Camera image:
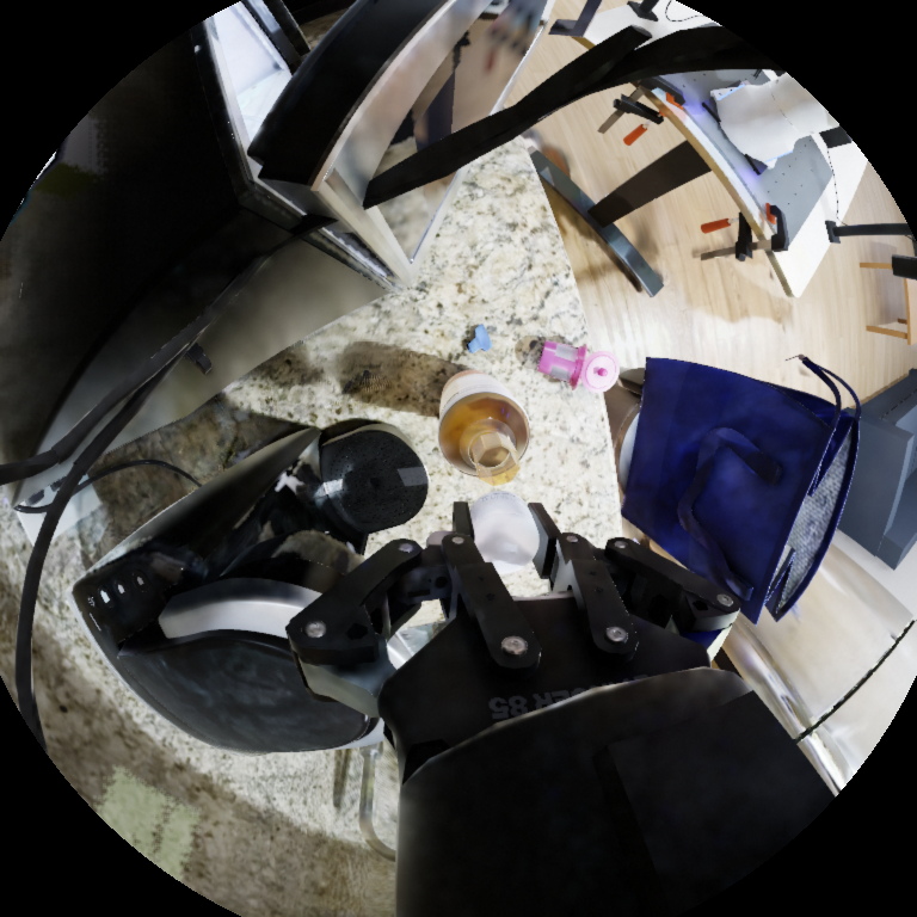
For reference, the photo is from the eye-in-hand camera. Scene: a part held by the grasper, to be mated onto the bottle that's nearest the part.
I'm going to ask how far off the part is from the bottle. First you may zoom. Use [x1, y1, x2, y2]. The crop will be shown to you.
[400, 390, 600, 590]
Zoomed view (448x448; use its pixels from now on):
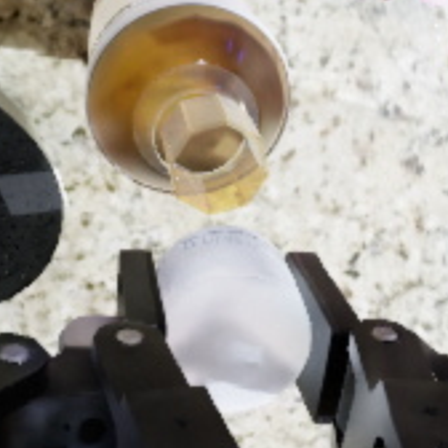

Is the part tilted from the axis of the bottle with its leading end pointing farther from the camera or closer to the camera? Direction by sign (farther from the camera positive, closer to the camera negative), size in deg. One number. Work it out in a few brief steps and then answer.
If it were straight, the part would be seen about 32° from end-on
It's seen about 26° from end-on
Its tail end leans 32 - 26 = 6° closer to the camera, so its leading end points farther from the camera
Answer: 6

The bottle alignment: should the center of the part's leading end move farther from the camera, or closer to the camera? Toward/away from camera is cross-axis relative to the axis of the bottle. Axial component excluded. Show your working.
Leading end at x=221, y=292, bottle at x=218, y=168
Gap along the axis ≈ 34.9 mm
Pushed straight on, it lands at x=202, y=221
Its miss has a component of 45.4 px farther from the camera
Scale that way ≈ 3.64 px/mm
Offset = 45.4 / 3.64 = 12.5 mm
Answer: closer
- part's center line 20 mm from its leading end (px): x=230, y=337
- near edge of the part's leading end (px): x=201, y=227
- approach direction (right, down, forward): [-0.03, -0.35, 0.94]
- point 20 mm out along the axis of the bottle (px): x=230, y=202
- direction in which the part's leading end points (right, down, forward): [0.02, -0.26, 0.96]
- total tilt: 6°
